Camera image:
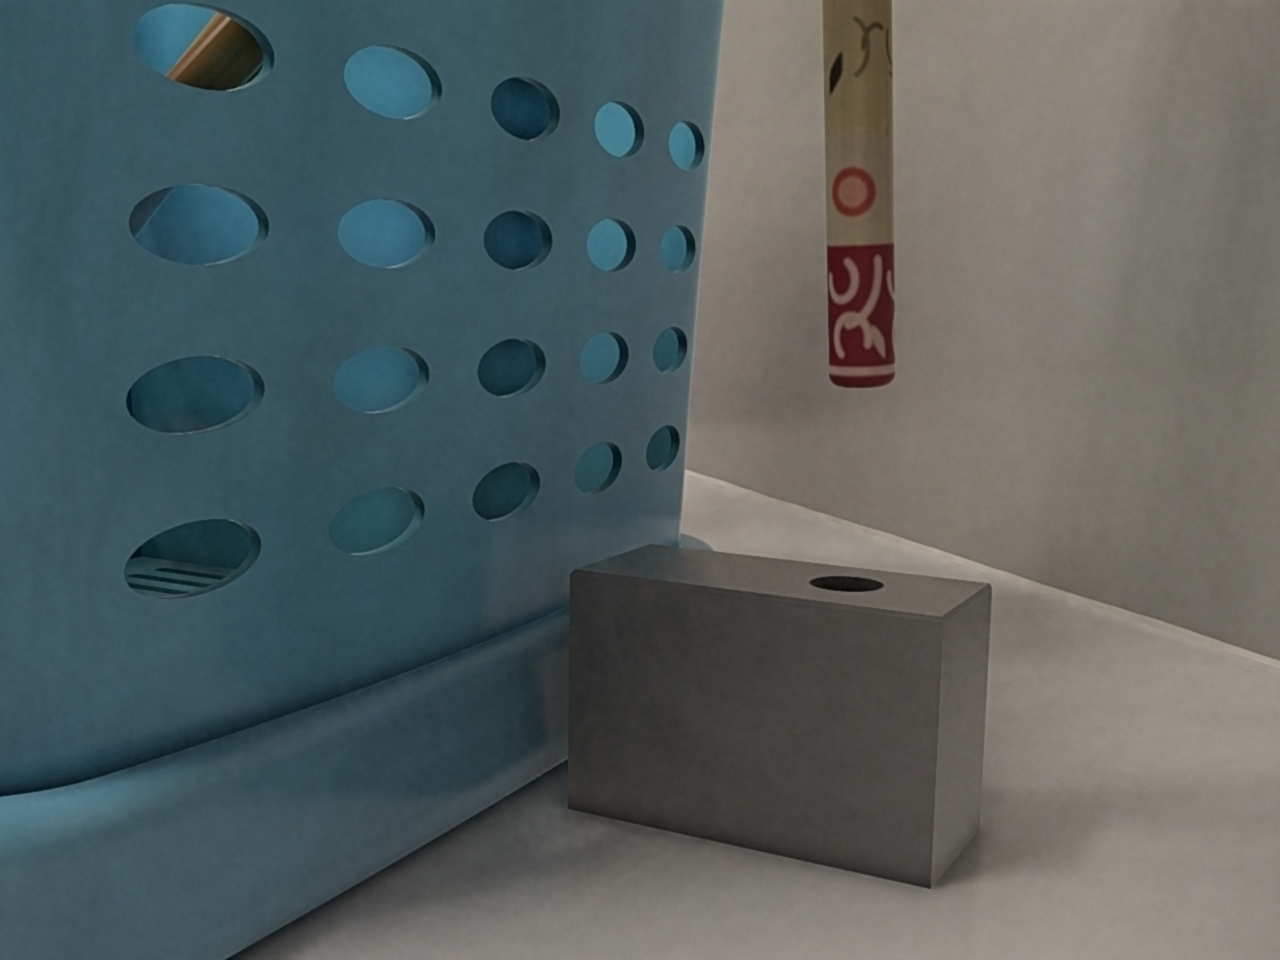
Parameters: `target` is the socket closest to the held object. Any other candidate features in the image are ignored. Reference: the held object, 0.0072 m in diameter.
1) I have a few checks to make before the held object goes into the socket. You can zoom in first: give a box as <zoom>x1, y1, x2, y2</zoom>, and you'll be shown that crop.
<zoom>520, 130, 1190, 800</zoom>
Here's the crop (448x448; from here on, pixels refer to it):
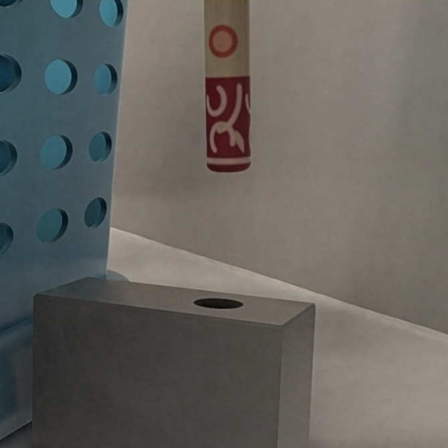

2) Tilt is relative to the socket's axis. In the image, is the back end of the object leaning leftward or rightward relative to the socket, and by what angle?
Leftward, 3°

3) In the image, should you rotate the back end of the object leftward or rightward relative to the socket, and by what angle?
Rightward, 3°

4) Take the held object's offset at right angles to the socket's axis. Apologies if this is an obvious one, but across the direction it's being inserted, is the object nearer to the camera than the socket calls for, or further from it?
nearer

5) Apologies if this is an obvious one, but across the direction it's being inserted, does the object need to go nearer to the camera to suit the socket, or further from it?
further

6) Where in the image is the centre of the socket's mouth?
[218, 303]

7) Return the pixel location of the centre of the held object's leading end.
[228, 171]

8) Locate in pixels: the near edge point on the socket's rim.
[218, 308]

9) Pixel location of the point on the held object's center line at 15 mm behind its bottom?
[227, 79]

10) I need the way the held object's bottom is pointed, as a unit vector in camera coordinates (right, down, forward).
[0.04, 0.98, 0.18]

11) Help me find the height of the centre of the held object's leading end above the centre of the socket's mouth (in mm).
22.9

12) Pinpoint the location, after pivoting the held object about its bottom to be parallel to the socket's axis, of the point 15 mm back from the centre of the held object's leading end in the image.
[232, 79]

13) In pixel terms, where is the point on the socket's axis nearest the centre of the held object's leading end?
[223, 170]
